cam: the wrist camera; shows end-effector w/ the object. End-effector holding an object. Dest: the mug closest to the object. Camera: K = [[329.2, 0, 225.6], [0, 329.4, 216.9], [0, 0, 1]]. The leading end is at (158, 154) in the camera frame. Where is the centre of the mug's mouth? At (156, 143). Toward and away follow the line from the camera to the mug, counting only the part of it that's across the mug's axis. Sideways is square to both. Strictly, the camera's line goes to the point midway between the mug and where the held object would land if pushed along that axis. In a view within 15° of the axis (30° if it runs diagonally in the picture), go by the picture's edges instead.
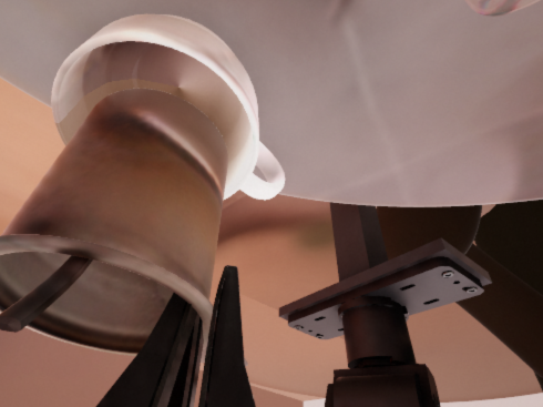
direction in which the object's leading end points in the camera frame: [0.11, -0.76, 0.64]
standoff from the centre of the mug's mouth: 3.6 mm
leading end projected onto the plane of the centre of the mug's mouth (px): (159, 150)
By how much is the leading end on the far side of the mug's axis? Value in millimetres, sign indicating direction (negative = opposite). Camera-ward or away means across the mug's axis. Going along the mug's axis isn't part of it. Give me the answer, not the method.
3.6
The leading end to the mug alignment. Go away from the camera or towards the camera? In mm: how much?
3.6 mm towards
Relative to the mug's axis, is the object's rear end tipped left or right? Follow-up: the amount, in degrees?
0 degrees
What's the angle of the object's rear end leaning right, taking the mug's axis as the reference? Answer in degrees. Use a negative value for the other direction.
0
